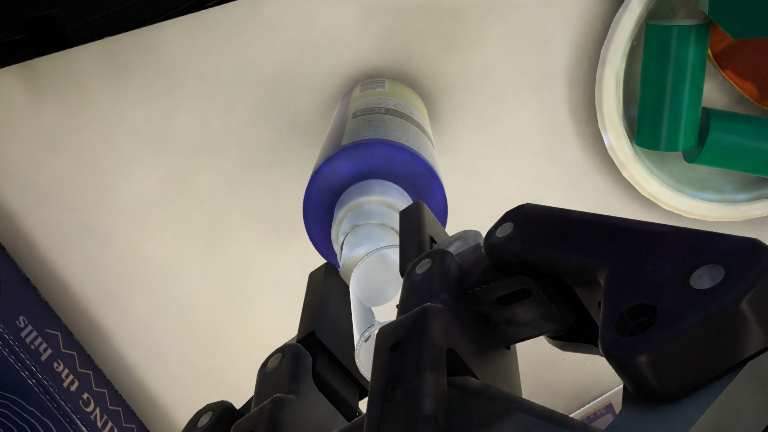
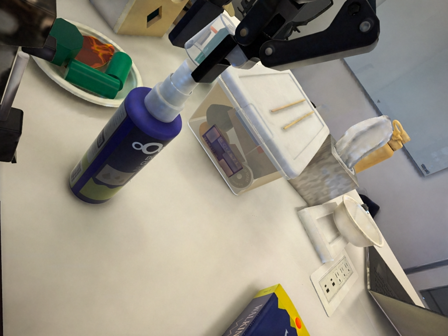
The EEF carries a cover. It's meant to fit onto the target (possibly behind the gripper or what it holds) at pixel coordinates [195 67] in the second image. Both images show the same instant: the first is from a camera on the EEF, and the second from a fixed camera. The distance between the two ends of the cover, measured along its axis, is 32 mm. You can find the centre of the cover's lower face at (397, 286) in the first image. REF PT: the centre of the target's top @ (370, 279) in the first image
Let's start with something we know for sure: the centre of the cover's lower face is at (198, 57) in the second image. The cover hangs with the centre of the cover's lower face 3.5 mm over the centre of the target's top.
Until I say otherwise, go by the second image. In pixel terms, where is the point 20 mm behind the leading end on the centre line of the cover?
(218, 38)
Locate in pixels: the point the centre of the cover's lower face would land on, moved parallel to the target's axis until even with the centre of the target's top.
(195, 61)
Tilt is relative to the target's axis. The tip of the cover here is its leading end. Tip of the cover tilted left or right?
Left
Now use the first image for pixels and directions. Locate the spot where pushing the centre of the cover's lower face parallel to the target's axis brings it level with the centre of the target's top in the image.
(397, 281)
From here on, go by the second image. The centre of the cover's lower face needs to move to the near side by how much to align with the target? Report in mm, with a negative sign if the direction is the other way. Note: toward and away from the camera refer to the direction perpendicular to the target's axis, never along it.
6.8
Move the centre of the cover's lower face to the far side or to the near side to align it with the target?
near side
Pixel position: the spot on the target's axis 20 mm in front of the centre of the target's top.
(214, 46)
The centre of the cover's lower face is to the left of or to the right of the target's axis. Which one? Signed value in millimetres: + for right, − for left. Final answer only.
-2.9
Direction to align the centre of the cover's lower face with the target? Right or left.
right
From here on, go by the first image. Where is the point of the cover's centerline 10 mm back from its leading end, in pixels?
(397, 306)
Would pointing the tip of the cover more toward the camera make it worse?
Yes
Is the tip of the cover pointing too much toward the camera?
Yes
